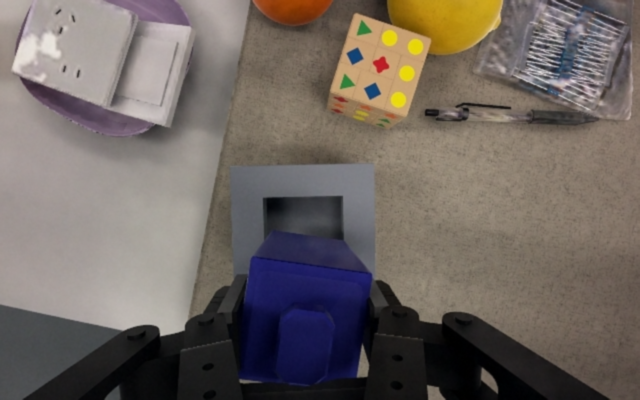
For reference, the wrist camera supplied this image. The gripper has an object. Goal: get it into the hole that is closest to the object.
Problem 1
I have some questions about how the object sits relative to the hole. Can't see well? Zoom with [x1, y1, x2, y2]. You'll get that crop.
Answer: [200, 130, 470, 400]
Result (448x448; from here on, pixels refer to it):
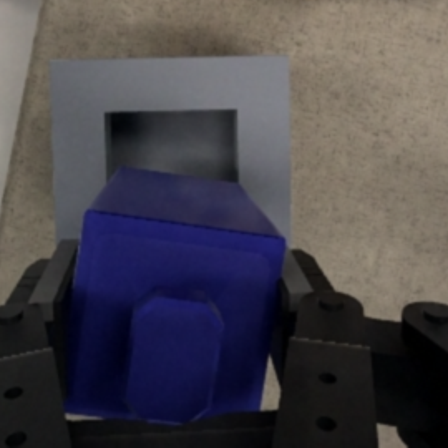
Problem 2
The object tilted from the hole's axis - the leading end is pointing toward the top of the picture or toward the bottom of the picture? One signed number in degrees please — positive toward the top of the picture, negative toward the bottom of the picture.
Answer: -1
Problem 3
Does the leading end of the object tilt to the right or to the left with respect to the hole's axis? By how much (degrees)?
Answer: left, 2 degrees
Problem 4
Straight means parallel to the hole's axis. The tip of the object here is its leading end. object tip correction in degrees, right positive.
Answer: 2
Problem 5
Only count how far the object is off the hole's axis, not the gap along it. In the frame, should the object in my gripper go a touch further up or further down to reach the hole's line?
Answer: up
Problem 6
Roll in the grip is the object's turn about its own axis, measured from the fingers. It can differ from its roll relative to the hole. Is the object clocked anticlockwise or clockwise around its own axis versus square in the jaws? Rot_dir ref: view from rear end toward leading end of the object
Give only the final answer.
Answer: clockwise
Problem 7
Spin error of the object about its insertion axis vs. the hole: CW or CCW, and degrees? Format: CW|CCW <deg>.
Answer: CW 10
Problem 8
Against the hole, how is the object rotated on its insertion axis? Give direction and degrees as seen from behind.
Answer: Clockwise 10°
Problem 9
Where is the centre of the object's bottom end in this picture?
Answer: (170, 235)
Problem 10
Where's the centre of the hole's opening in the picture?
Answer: (172, 176)
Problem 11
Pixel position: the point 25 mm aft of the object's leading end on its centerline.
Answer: (171, 255)
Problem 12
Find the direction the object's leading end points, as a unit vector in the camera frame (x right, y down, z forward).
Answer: [-0.05, -0.03, 1.00]
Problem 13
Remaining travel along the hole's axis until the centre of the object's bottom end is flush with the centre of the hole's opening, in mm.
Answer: Unclear when looking along the axis: probably 7 to 28 mm. A side view would help.
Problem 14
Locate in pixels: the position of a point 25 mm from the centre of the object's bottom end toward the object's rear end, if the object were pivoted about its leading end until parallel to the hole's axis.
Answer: (168, 257)
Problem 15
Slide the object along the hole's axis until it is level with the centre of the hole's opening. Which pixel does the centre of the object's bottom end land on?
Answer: (171, 228)
